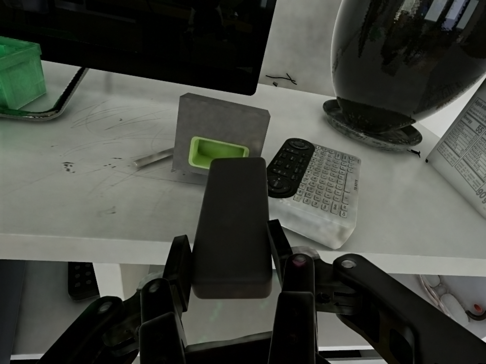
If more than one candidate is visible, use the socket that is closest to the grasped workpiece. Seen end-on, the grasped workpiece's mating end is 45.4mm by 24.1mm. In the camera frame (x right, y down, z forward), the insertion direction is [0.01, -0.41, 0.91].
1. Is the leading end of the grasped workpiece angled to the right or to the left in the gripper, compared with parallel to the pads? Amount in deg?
8 degrees right

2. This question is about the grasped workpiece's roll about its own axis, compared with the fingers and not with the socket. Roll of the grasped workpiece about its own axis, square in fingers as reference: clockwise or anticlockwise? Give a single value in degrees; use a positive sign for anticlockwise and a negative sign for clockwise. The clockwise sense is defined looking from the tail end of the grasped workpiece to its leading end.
-3

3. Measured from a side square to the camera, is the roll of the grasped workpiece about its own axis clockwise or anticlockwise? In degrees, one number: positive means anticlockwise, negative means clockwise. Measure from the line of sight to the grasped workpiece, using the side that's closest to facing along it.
+7

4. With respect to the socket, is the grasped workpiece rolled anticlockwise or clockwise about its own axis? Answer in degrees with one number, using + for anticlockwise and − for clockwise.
+15

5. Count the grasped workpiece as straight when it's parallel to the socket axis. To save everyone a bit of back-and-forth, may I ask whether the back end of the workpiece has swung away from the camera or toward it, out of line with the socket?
Away

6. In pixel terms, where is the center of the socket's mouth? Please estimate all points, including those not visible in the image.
(218, 156)

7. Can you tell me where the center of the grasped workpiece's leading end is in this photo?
(239, 166)

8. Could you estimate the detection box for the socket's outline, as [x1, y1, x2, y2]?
[191, 138, 246, 173]

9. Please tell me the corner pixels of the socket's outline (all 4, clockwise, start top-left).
(195, 138), (246, 148), (240, 173), (191, 164)

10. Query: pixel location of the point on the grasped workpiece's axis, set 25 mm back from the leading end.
(237, 186)

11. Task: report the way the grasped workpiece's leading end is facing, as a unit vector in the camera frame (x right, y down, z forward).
[0.03, -0.66, 0.75]

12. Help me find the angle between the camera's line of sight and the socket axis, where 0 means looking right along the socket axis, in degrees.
19

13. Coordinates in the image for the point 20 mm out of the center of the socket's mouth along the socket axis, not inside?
(216, 164)

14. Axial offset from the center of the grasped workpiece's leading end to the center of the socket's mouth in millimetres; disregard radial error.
Unclear at this size: roughly 3 to 28 mm. A closer look would settle it.

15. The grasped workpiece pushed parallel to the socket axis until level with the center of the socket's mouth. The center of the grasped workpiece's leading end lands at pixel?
(239, 160)
